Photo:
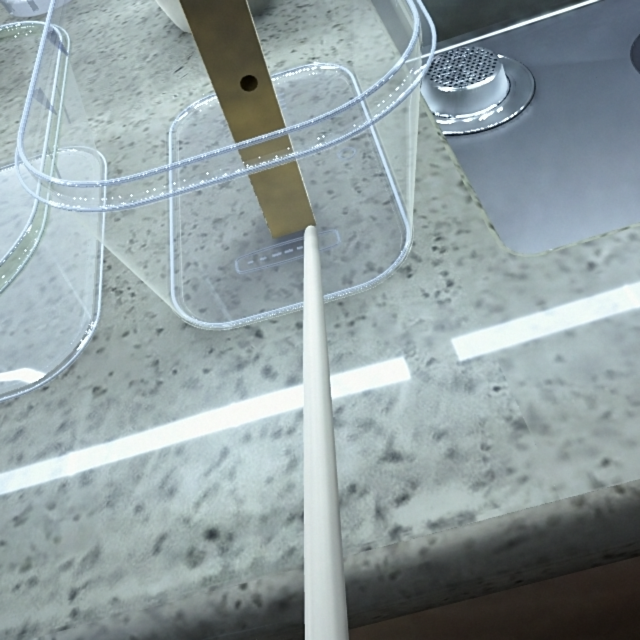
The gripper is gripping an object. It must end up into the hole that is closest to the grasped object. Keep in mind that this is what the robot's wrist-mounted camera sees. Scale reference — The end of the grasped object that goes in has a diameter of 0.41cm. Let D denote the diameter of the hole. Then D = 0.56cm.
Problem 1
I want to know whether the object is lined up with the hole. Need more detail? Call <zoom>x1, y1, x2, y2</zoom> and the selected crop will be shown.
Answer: <zoom>130, 10, 480, 360</zoom>
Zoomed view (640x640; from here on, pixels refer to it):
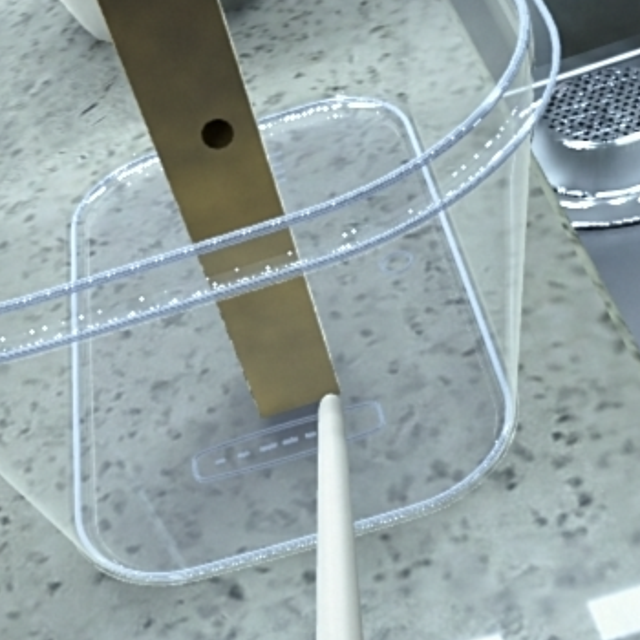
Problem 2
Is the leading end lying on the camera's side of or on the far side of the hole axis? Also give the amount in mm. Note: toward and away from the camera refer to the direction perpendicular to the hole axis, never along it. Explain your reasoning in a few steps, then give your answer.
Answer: Leading end at [330, 399], hole at [217, 134]
Gap along the axis ≈ 61.9 mm
Pushed straight in, it lands at [266, 177]
Its miss has a component of 54.9 px away from the camera
Scale that way ≈ 5.18 px/mm
Offset = 54.9 / 5.18 = 10.6 mm
=> far side, 10.6 mm
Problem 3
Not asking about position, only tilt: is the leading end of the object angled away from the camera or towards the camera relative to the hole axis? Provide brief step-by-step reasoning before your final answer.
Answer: If it were straight, the object would be seen about 42° from end-on
It's seen about 32° from end-on
Its rear end leans 42 - 32 = 10° towards the camera, so its leading end points away from the camera
=> away
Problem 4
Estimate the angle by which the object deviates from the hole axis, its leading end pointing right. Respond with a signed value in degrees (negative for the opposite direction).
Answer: 8
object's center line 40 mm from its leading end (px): [337, 578]
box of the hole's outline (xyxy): [201, 118, 233, 149]
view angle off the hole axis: 29°
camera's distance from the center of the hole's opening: 22.2 cm
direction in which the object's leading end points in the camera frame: [-0.03, -0.65, 0.76]
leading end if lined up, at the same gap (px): [272, 356]
